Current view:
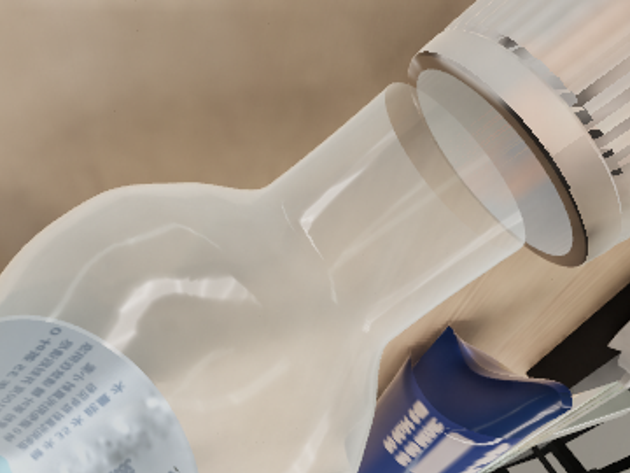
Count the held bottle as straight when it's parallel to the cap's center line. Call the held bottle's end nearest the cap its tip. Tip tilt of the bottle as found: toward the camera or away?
As found, the tip is tilted 3° away from the camera.

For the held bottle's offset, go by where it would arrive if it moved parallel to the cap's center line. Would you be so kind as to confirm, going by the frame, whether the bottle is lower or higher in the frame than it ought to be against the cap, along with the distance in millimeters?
Higher, 2.4 mm
